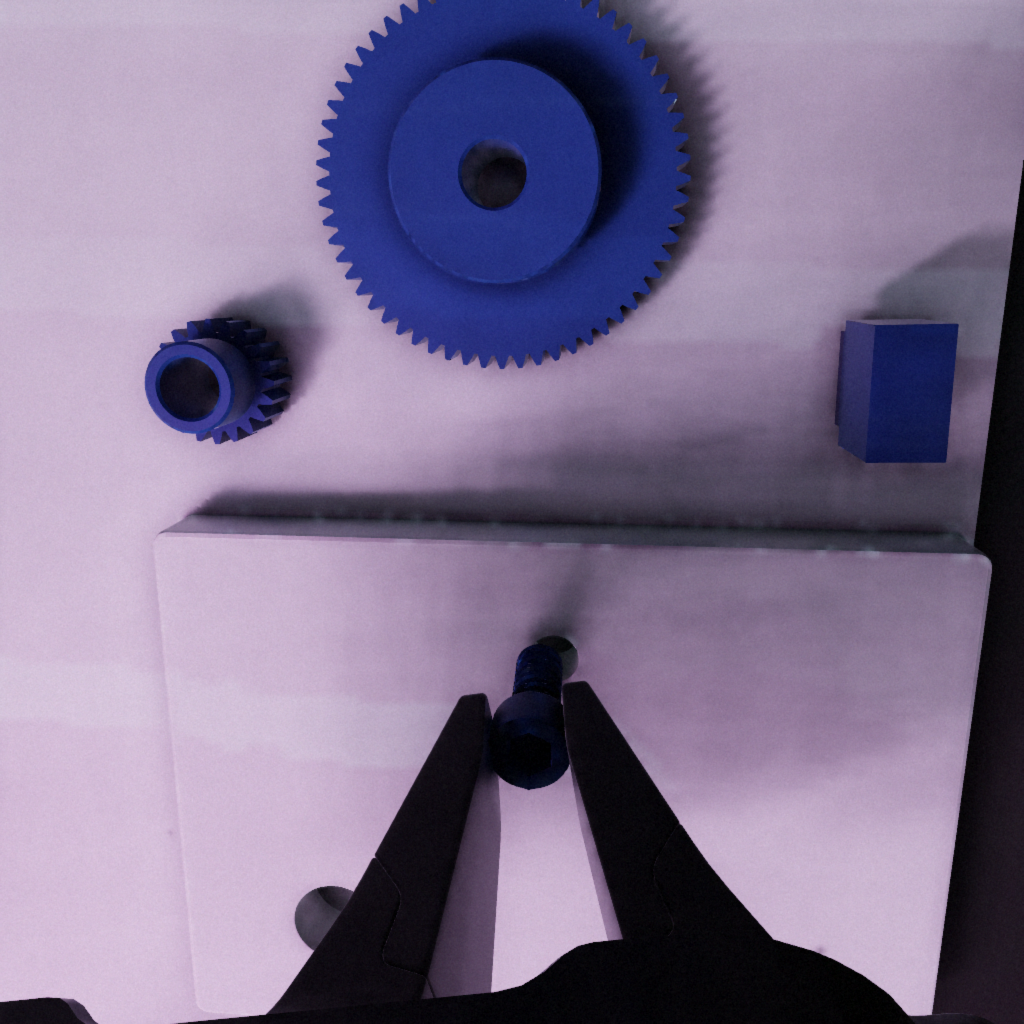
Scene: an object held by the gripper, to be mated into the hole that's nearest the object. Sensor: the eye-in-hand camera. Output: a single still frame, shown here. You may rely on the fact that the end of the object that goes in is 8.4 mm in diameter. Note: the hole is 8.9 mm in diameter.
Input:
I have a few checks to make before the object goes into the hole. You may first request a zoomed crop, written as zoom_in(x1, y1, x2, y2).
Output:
zoom_in(430, 570, 620, 760)
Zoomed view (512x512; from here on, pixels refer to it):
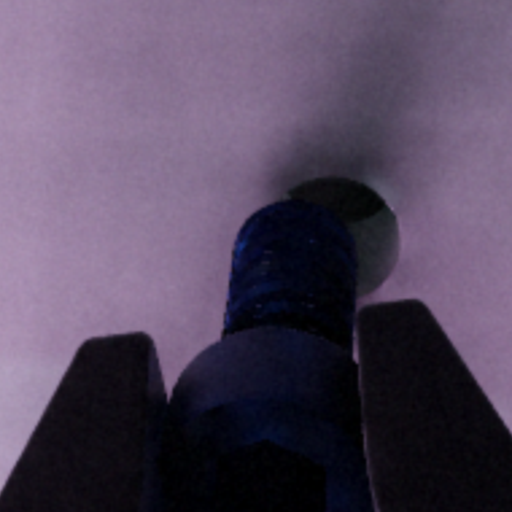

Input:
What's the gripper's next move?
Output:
Swing the object's tail end 5° towards the camera, pivoting on its leading end. Move the object 2.4 mm right. Then push it straight in.

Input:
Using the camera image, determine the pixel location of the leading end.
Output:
(295, 250)

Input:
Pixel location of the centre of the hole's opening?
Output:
(333, 240)

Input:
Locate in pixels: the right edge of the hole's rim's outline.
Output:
(399, 249)

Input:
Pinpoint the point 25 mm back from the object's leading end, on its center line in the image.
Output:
(271, 458)

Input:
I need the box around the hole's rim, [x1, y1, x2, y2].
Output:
[266, 178, 398, 301]

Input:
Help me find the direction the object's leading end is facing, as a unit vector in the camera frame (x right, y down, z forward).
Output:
[0.08, -0.32, 0.94]

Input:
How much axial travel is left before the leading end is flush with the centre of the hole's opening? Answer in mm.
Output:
2.9 mm

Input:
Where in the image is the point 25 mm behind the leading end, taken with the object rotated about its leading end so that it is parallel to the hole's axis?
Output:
(271, 424)

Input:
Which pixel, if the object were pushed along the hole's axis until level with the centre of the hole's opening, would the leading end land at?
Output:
(298, 233)
